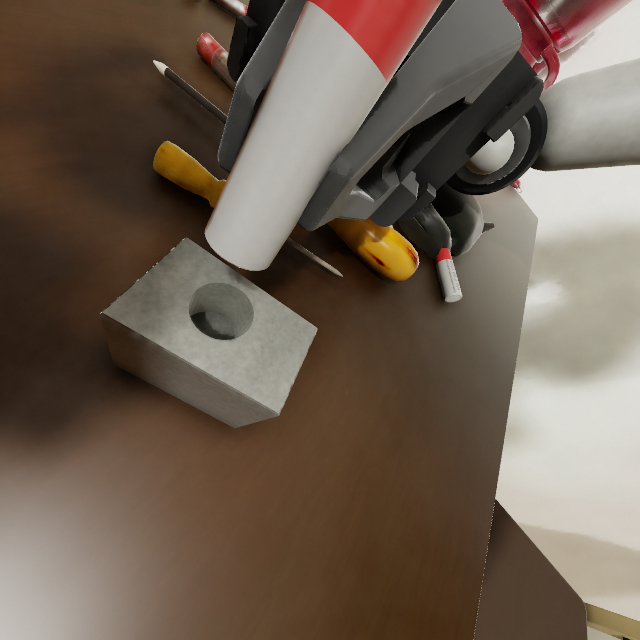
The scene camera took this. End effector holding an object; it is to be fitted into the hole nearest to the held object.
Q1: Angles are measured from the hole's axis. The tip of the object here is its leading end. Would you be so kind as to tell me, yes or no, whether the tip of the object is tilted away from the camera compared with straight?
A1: No
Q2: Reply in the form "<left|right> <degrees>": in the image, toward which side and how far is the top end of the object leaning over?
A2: right 2
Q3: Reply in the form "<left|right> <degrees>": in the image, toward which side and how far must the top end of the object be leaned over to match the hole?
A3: left 2
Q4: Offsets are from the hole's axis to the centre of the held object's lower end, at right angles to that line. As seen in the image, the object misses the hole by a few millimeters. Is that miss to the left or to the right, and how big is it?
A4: To the left, 3.5 mm
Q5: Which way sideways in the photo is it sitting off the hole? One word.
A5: left
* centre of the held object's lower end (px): [238, 248]
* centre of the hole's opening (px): [223, 310]
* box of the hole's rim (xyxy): [188, 282, 253, 339]
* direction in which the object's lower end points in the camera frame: [-0.58, 0.63, 0.52]
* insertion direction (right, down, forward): [-0.51, 0.38, 0.77]
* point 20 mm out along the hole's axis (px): [243, 274]
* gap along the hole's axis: 27.2 mm
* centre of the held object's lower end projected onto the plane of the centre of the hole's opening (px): [211, 304]
